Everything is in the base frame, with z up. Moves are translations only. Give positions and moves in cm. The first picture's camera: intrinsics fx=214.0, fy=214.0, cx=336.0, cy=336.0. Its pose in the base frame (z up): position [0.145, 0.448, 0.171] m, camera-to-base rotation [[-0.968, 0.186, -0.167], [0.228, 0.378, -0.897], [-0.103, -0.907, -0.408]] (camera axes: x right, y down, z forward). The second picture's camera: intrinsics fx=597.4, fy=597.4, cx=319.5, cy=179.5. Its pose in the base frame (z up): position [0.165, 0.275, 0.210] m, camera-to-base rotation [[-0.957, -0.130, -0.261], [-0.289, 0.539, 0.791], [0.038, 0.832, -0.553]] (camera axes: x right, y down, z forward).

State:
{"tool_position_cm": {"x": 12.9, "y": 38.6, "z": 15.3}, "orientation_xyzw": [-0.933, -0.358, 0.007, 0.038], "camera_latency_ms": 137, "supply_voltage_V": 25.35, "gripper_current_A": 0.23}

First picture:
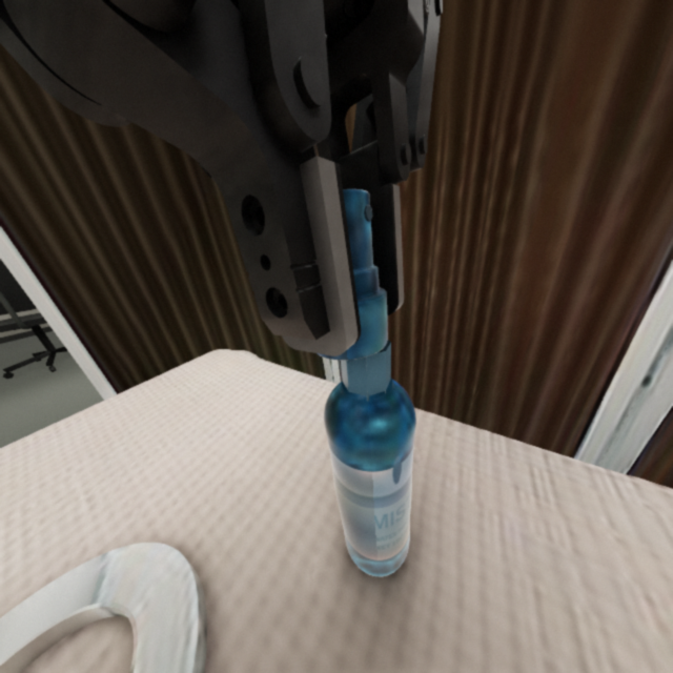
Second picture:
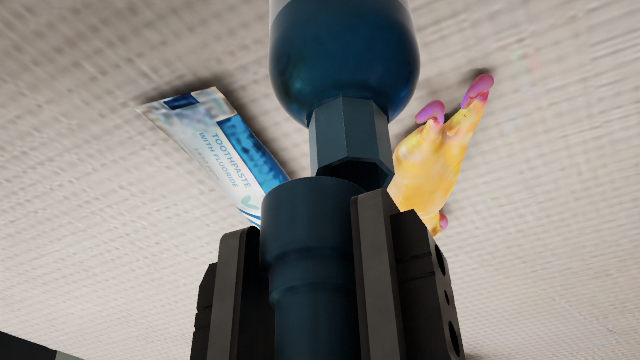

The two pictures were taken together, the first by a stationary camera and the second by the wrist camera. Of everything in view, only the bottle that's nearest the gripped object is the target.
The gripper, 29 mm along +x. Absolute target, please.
{"x": 15.8, "y": 38.6, "z": 15.3}
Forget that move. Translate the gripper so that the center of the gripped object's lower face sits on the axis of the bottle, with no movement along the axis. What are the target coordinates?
{"x": 12.2, "y": 38.0, "z": 15.3}
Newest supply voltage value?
25.35 V
